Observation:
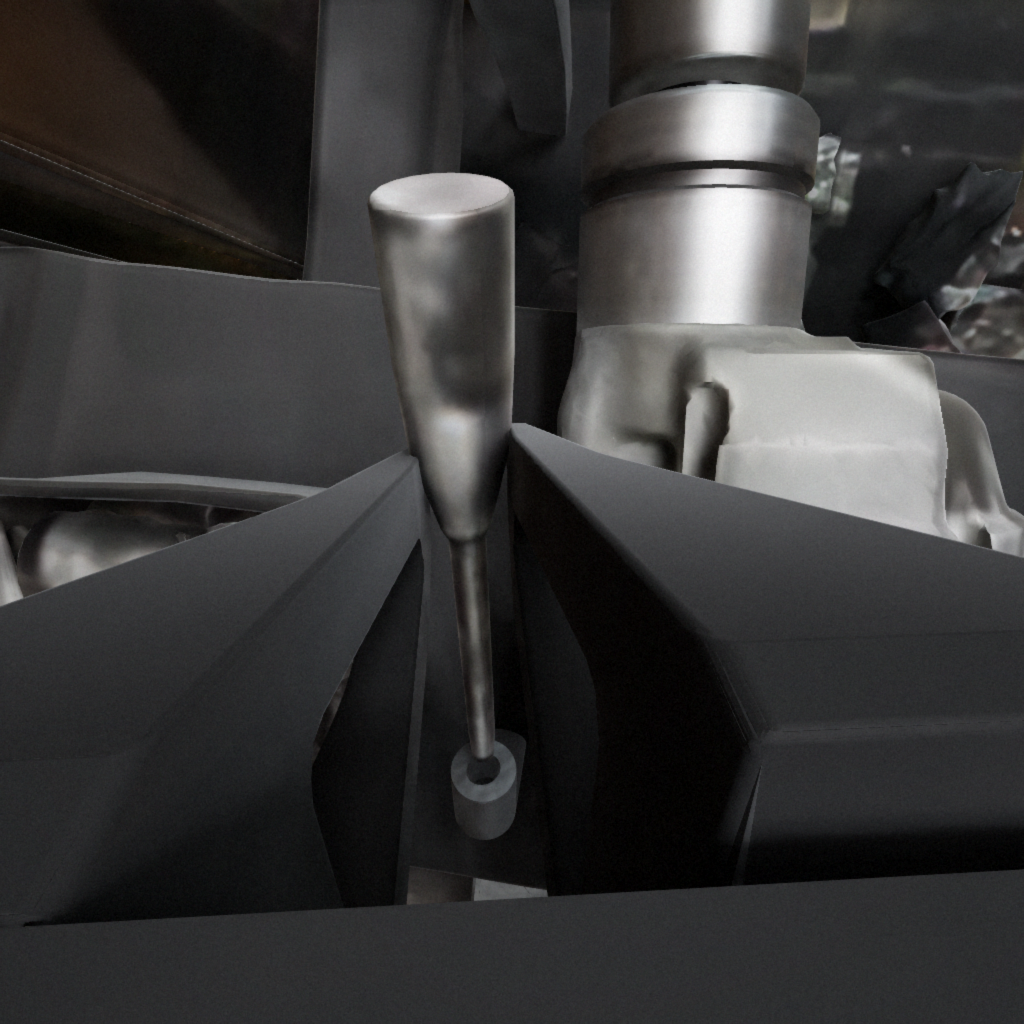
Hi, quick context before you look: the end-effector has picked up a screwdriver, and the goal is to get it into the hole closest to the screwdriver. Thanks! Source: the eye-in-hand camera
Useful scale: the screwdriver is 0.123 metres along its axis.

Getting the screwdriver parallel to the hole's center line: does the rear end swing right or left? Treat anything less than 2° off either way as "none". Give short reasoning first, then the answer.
Leading end at (483, 753)
50 mm back along its center line: (475, 625)
If it were straight, that would be at (477, 615)
The difference has a component of 2.8 px left
At about 5.61 px/mm, that's 2.8 / 5.61 = 0.5 mm
Its rear end leans asin(0.5 / 50) = 1° that way, so its leading end points right
=> none
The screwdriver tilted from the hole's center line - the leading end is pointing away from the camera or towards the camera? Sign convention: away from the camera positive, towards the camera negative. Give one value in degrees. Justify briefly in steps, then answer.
If it were straight, the screwdriver would be seen about 28° from end-on
It's seen about 25° from end-on
Its rear end leans 28 - 25 = 3° towards the camera, so its leading end points away from the camera
=> 3
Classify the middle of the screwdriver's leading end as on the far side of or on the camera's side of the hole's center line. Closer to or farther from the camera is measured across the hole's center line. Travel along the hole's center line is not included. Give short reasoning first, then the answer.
Leading end at (483, 753), hole at (483, 769)
Gap along the axis ≈ 1.3 mm
Pushed straight in, it lands at (483, 756)
Its miss has a component of 12.5 px away from the camera
Scale that way ≈ 4.13 px/mm
Offset = 12.5 / 4.13 = 3.0 mm
=> far side
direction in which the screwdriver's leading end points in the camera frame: [0.00, 0.71, 0.70]
